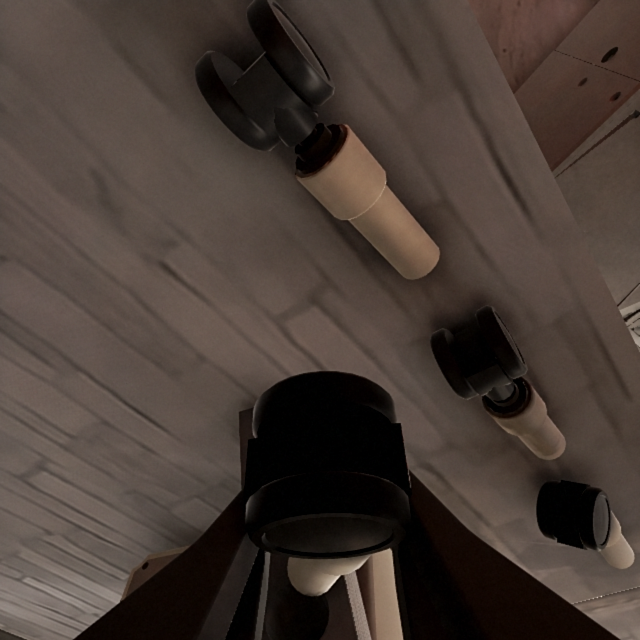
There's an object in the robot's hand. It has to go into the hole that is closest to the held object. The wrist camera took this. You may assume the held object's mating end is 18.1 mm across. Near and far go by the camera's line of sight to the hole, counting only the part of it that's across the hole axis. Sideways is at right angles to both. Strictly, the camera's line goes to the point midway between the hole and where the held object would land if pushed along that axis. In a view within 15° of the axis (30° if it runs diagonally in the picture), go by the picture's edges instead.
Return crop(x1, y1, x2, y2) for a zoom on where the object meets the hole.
crop(120, 360, 400, 640)
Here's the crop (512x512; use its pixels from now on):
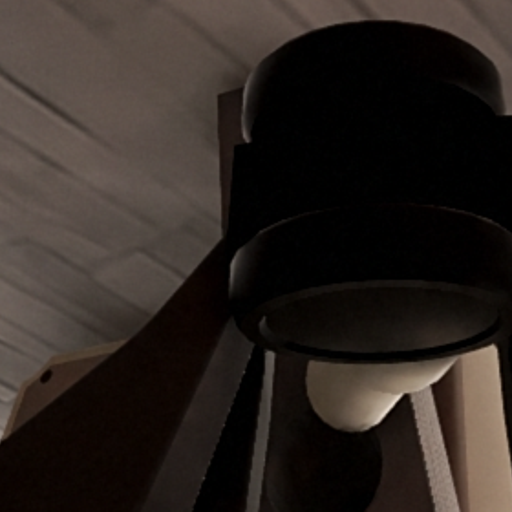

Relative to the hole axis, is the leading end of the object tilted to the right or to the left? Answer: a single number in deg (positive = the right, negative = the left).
-12

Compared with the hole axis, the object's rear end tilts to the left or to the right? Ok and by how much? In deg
Right, 12°

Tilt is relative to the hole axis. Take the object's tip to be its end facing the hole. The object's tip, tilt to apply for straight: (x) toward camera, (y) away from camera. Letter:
x

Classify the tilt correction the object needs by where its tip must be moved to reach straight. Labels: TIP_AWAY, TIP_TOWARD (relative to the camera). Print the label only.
TIP_TOWARD

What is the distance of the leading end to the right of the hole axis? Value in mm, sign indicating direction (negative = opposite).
+10.3

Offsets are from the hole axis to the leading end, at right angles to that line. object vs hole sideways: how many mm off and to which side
10.3 mm, right

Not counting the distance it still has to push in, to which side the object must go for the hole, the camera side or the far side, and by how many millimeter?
To the camera side, 7.4 mm.

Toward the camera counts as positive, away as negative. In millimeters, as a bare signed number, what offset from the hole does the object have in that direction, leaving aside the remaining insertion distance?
-7.4
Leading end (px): (350, 380)
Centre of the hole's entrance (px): (323, 466)
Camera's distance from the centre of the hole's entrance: 16.9 cm
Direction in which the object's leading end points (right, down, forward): [-0.17, 0.64, 0.75]
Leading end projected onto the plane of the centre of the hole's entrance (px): (356, 392)
